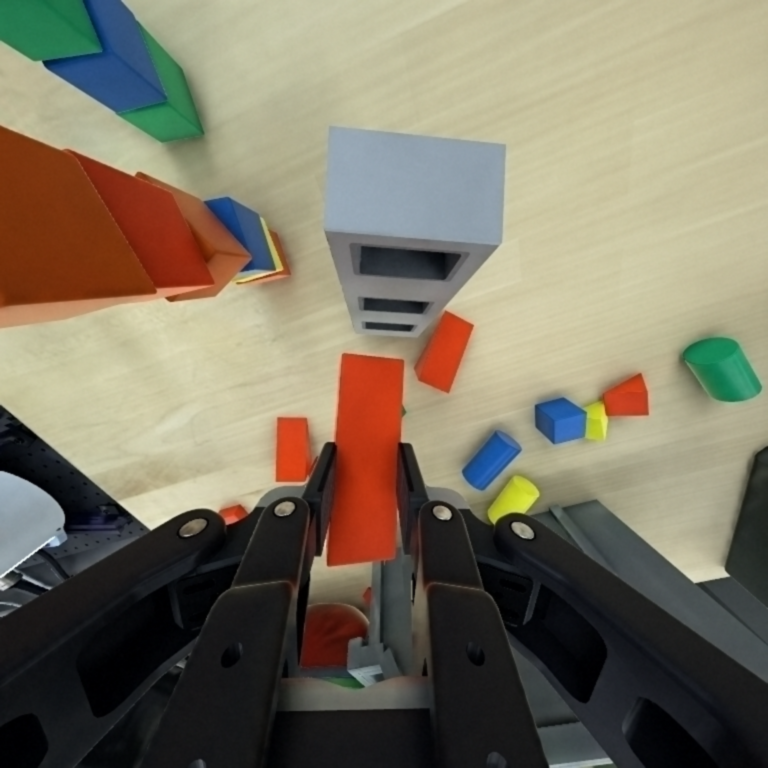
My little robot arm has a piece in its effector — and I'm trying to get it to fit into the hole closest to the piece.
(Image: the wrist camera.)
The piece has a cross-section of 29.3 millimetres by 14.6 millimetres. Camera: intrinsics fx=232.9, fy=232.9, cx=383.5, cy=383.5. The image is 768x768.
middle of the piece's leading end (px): [371, 358]
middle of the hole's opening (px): [394, 306]
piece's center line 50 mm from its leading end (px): [365, 464]
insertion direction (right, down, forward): [0.05, -1.00, 0.02]
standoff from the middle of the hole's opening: 27.2 mm
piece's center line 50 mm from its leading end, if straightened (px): [366, 462]
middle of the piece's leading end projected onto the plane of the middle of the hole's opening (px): [374, 303]
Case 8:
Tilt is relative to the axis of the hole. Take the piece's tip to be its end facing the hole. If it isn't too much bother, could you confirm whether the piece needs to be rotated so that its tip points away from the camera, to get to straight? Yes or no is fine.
No
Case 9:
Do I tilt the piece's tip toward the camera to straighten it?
Yes.
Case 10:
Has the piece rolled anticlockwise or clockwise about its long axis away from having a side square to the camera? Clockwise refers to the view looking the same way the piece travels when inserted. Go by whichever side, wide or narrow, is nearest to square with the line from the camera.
clockwise
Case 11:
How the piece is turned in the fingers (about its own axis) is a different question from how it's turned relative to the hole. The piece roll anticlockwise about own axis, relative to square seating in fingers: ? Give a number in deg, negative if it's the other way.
-12.0
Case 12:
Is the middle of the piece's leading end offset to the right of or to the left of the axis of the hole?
left
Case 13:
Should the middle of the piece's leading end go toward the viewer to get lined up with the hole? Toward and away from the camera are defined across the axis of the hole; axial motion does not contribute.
no
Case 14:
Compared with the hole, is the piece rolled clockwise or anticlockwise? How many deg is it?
clockwise, 12.0 degrees
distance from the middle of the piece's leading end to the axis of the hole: 10.6 mm
